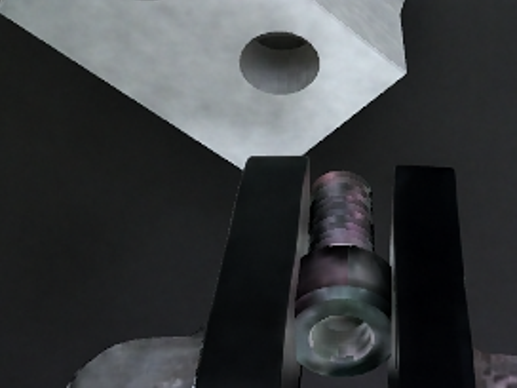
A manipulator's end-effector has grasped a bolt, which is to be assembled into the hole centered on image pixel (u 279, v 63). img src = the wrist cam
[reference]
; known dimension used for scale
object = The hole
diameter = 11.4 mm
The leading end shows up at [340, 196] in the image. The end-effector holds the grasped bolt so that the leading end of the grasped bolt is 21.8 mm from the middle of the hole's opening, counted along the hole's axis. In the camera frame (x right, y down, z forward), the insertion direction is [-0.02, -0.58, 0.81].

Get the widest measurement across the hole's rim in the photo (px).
81 px

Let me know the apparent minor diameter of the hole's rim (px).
63 px

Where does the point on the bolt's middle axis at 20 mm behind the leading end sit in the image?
[341, 313]

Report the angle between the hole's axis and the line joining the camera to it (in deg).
38 degrees

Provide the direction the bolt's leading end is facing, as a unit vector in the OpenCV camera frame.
[-0.01, -0.46, 0.89]

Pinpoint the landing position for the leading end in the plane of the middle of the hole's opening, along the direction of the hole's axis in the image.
[338, 85]

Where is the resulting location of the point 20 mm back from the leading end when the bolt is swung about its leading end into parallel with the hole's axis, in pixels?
[343, 331]

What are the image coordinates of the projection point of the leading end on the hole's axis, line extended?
[273, 173]

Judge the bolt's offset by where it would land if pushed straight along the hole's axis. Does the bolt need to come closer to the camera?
Yes.

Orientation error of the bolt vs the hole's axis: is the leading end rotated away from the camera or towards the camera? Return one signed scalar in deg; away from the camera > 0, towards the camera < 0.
8

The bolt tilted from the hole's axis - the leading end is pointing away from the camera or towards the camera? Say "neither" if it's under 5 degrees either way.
Away
